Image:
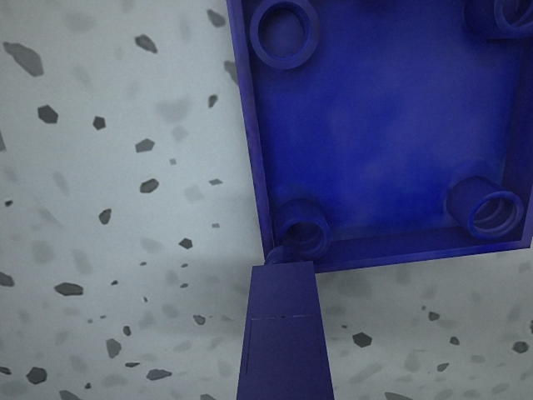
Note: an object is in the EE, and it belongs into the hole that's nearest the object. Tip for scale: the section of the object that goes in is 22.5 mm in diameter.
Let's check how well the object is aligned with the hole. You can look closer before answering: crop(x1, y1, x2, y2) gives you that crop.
crop(210, 160, 400, 350)
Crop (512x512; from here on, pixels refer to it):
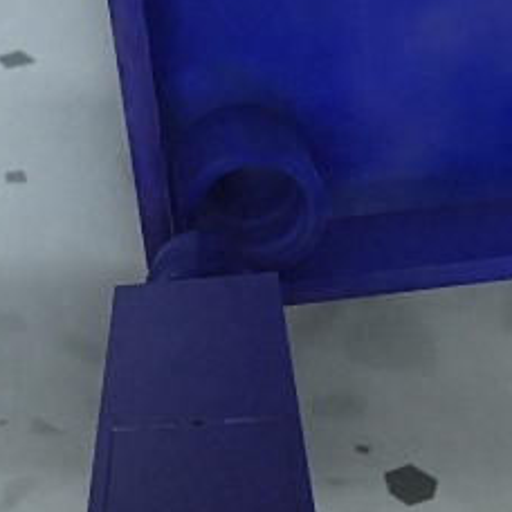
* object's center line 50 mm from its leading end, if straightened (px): [226, 440]
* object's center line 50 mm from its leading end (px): [207, 439]
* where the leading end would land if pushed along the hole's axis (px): [198, 242]

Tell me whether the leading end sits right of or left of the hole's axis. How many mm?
left, 13 mm
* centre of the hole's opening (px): [253, 215]

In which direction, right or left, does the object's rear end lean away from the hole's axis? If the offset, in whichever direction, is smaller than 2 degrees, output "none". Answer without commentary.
left

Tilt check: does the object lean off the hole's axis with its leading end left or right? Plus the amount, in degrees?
right, 3 degrees
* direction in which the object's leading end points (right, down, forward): [0.03, -0.40, 0.92]
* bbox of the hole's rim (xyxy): [196, 164, 310, 264]
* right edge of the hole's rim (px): [309, 205]
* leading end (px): [202, 269]

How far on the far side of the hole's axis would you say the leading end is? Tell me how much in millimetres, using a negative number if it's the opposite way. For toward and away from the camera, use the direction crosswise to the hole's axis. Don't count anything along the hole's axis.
4
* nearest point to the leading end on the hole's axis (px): [259, 242]
